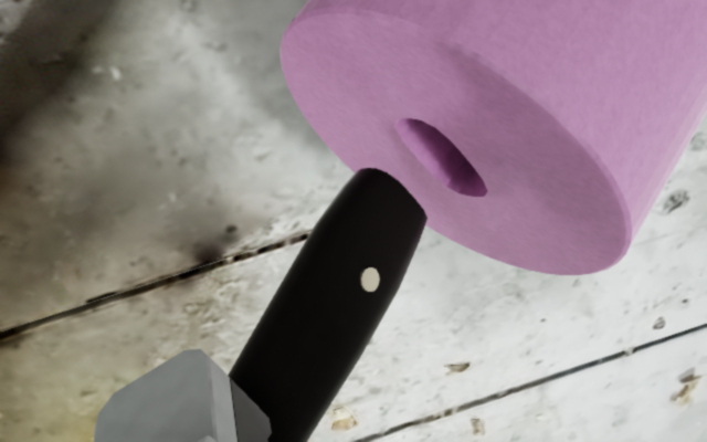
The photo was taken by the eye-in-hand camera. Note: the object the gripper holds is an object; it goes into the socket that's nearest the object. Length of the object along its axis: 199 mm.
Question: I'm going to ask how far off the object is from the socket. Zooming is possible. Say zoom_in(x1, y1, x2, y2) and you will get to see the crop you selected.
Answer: zoom_in(220, 0, 610, 390)
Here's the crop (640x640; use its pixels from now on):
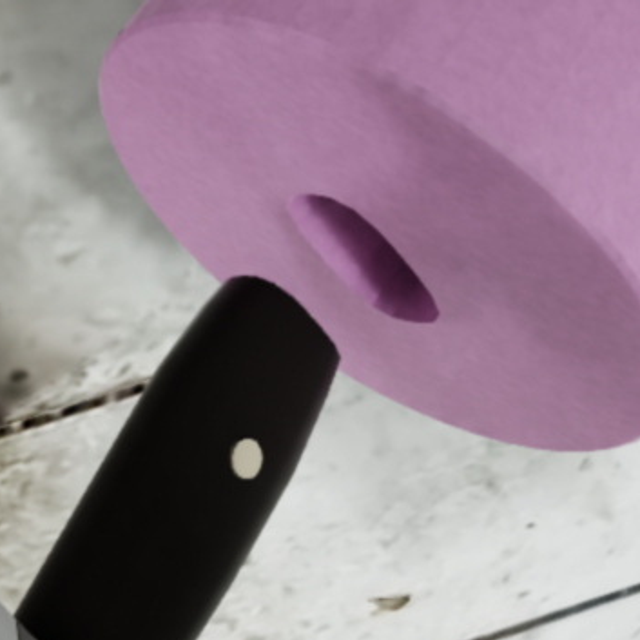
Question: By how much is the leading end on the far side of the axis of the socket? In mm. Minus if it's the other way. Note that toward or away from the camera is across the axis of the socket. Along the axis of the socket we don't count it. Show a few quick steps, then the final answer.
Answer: Leading end at (293, 315), socket at (363, 260)
Gap along the axis ≈ 9.1 mm
Pushed straight in, it lands at (337, 251)
Its miss has a component of 6.8 px to the far side
Scale that way ≈ 3.71 px/mm
Offset = 6.8 / 3.71 = 1.8 mm
=> 1.8
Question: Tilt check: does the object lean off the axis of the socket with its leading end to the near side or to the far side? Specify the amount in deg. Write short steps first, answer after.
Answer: If it were straight, the object would be seen about 70° from end-on
It's seen about 59° from end-on
Its back end leans 70 - 59 = 11° to the near side, so its leading end points to the far side
=> 11° to the far side
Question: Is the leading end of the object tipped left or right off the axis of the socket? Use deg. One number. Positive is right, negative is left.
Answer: -2
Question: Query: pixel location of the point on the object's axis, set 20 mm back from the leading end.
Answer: (202, 459)
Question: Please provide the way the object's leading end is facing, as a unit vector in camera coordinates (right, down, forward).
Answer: [0.48, -0.75, 0.46]
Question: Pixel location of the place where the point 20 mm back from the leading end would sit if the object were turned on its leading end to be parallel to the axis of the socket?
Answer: (190, 464)
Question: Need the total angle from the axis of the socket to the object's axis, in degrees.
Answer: 11
